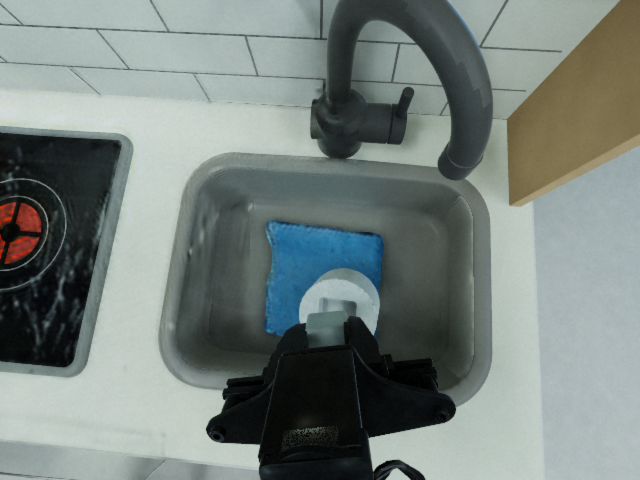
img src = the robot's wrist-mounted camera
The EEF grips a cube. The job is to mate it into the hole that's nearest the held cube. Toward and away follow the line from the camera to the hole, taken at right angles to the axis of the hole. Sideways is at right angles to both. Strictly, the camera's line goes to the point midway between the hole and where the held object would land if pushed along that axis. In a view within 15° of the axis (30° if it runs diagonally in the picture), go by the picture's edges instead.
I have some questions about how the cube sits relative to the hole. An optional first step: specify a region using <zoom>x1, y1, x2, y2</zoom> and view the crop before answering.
<zoom>270, 260, 370, 360</zoom>
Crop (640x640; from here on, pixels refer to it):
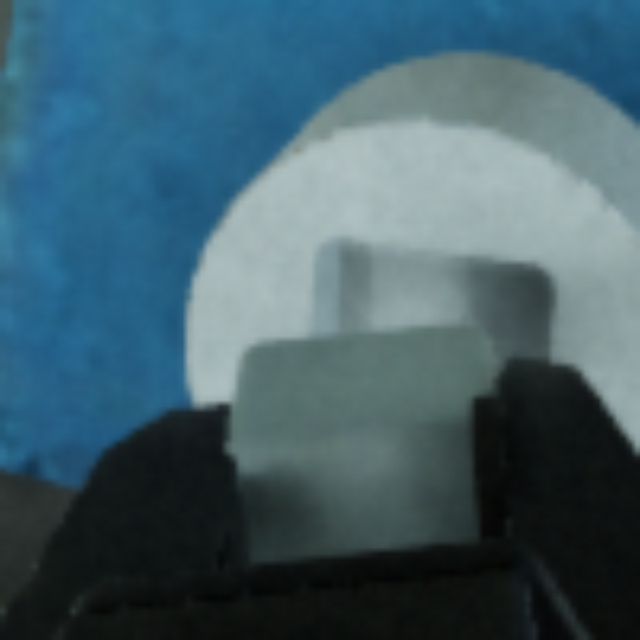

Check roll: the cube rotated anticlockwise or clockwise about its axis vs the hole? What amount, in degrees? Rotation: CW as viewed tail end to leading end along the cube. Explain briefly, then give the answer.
Across its leading end, its midline runs from (254, 453) to (500, 430)
Matched to the hole, that would run from (253, 433) to (500, 450)
So it's rolled about 10° anticlockwise
Answer: anticlockwise, 10°

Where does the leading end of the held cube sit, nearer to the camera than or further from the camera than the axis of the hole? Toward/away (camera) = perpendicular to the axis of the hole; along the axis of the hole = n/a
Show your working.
Leading end at (376, 442), hole at (426, 367)
Gap along the axis ≈ 30.3 mm
Pushed straight in, it lands at (432, 336)
Its miss has a component of 30.4 px nearer to the camera
Scale that way ≈ 8.3 px/mm
Offset = 30.4 / 8.3 = 3.7 mm
Answer: nearer

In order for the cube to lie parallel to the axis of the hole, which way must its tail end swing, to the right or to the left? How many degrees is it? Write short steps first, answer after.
Leading end at (376, 442)
20 mm back along its center line: (374, 542)
If it were straight, that would be at (330, 530)
The difference has a component of 44.7 px to the right
At about 11.38 px/mm, that's 44.7 / 11.38 = 3.9 mm
Its tail end leans asin(3.9 / 20) = 11° that way, so its leading end points to the left
Answer: left, 11°

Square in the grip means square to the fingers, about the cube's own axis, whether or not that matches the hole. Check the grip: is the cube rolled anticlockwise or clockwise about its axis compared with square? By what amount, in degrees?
clockwise, 1°
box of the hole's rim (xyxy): [301, 235, 557, 501]
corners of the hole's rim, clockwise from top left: (316, 235), (557, 267), (538, 501), (301, 463)
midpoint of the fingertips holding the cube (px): (373, 474)
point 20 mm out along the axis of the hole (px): (391, 437)
